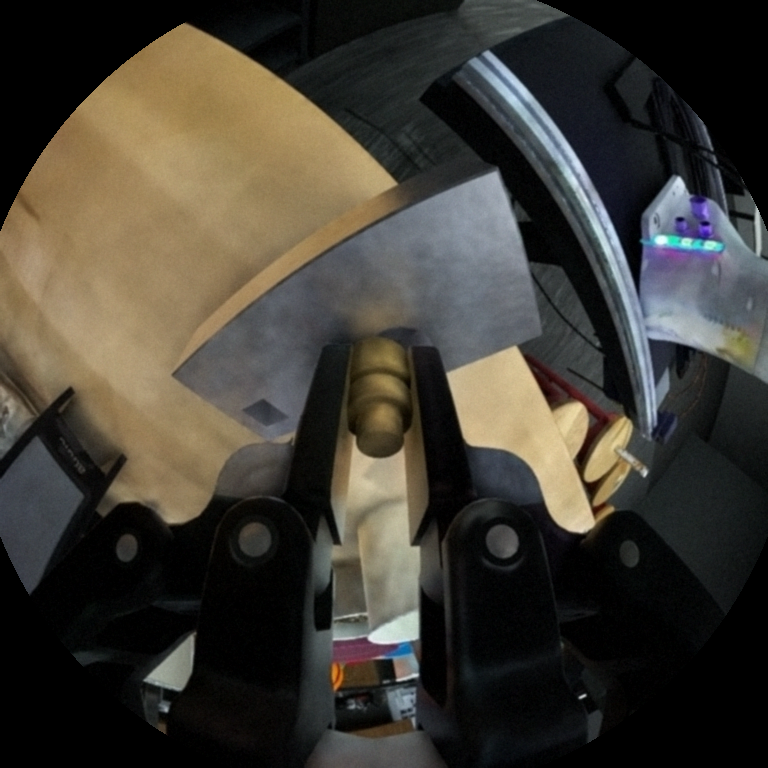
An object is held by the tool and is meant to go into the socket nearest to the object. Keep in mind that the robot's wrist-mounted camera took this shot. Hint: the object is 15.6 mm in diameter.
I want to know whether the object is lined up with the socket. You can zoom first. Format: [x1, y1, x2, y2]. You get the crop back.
[280, 280, 520, 520]
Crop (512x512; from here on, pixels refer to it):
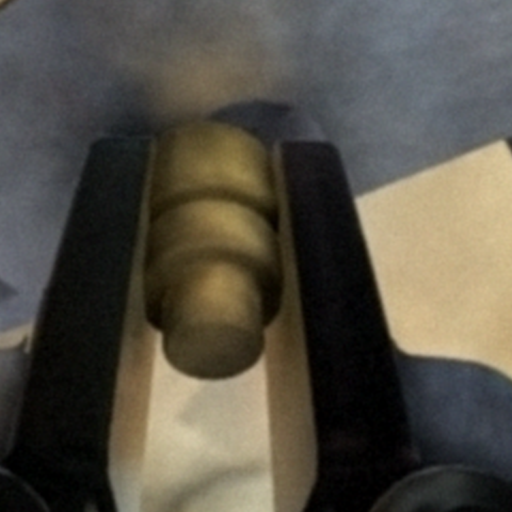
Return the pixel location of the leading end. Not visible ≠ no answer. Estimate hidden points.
(206, 181)
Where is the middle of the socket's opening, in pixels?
(254, 156)
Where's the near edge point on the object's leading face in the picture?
(200, 119)
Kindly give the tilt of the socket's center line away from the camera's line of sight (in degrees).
43
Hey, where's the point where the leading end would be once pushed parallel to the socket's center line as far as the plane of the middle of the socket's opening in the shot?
(206, 169)
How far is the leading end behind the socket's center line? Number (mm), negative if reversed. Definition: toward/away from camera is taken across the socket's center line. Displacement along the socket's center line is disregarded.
1
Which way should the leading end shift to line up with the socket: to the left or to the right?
Right
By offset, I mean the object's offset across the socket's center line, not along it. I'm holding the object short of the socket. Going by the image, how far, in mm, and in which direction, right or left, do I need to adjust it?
6 mm, right
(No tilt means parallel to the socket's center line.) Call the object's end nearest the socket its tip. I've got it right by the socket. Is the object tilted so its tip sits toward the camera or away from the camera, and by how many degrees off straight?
Tip away from the camera, 11°
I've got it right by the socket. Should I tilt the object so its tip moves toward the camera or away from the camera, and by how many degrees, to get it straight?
Tip toward the camera, 11°
